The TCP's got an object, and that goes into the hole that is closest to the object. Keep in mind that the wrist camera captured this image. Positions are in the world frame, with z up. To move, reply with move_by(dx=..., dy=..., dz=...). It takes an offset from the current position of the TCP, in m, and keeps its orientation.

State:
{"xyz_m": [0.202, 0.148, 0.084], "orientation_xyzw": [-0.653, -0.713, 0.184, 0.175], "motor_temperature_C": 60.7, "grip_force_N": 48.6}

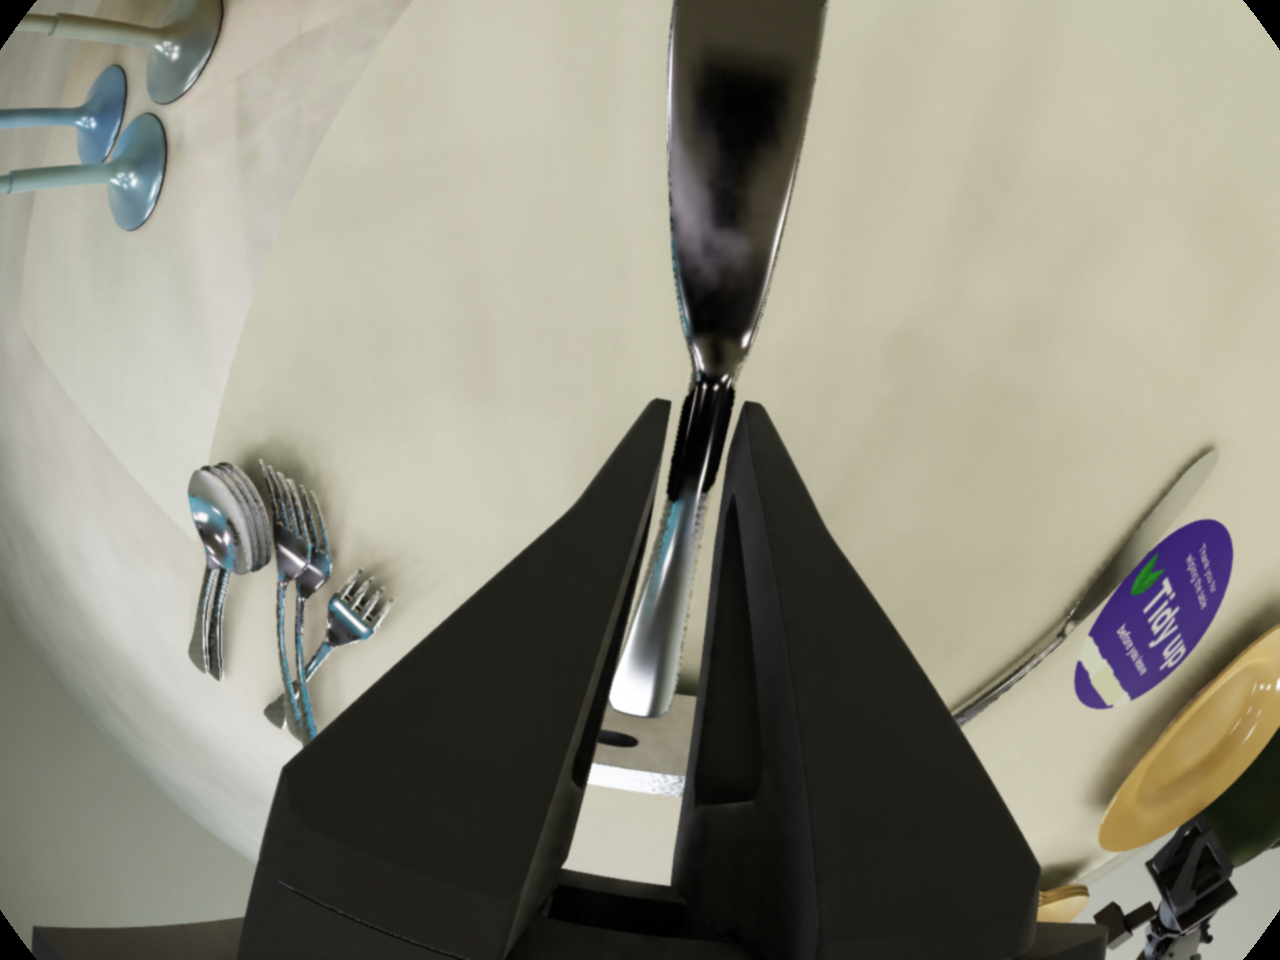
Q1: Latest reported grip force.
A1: 48.6 N
